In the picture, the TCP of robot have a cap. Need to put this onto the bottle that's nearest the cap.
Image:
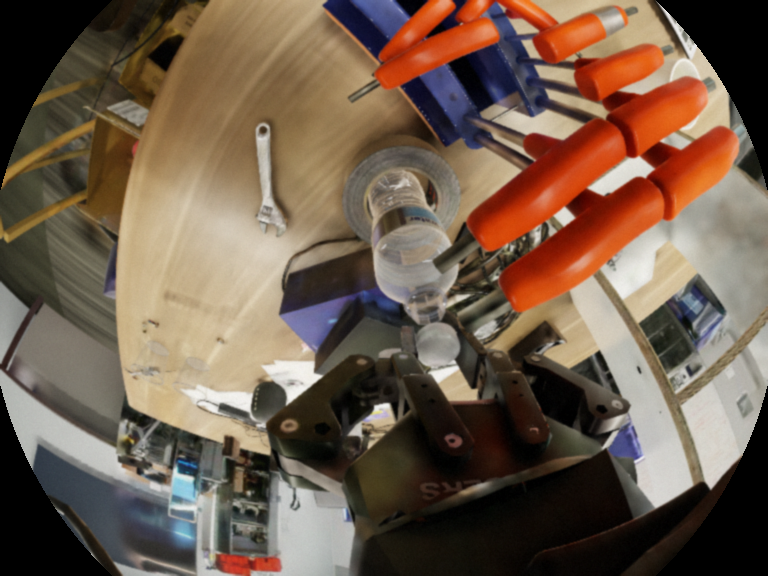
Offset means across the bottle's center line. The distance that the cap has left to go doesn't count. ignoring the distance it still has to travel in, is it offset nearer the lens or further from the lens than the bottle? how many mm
further from the lens, 2.8 mm
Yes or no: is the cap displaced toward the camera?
No
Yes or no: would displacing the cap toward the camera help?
Yes
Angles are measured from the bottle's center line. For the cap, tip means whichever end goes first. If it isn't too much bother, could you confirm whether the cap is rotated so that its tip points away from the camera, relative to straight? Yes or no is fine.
Yes
